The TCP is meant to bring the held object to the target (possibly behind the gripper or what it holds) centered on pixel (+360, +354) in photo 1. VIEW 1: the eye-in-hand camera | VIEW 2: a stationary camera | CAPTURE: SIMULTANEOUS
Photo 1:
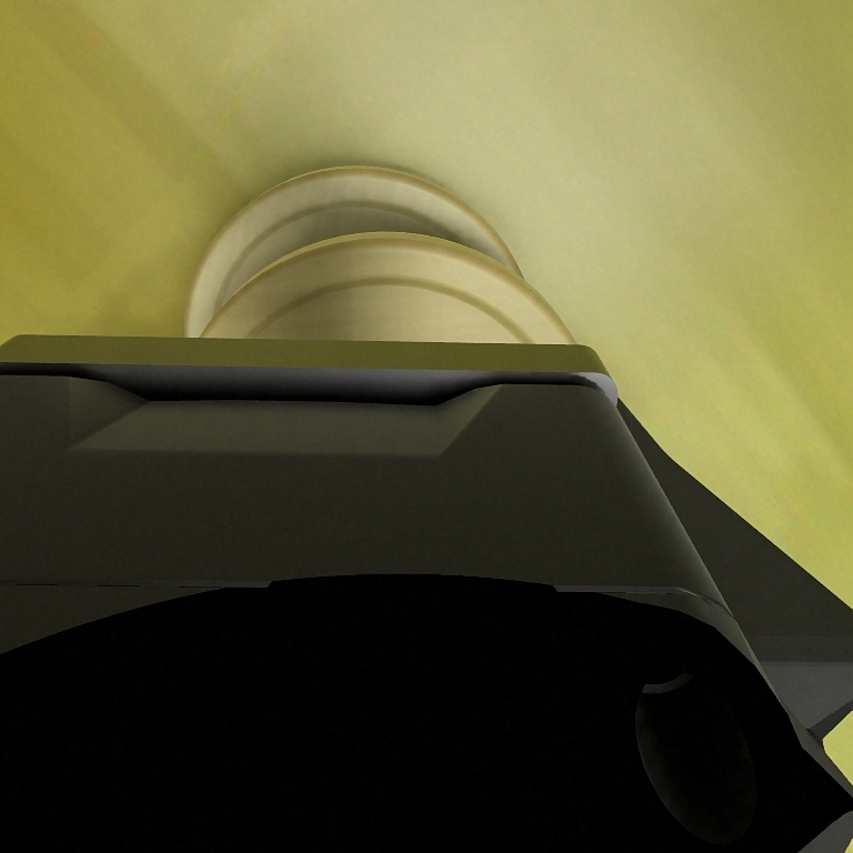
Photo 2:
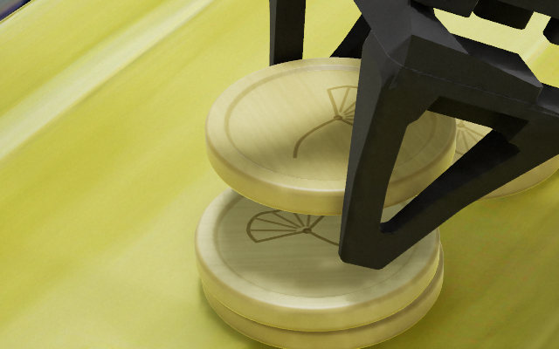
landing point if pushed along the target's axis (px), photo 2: (331, 214)
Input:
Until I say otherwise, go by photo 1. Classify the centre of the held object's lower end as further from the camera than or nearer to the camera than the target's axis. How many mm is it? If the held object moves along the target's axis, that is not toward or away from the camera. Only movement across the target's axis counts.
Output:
further, 5.8 mm
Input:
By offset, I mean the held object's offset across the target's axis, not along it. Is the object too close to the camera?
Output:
No.
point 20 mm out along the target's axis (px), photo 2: (315, 180)
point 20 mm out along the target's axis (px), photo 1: (352, 387)
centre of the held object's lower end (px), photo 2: (330, 145)
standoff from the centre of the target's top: 26.6 mm
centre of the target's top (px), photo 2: (316, 231)
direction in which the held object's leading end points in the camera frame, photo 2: [0.02, 0.82, 0.57]
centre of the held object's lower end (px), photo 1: (390, 435)
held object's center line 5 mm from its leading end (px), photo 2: (330, 131)
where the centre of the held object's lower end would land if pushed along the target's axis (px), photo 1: (395, 386)
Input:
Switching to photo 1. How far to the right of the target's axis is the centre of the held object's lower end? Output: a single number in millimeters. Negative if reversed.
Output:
8.6
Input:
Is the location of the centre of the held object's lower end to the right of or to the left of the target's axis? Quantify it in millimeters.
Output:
right, 8.6 mm
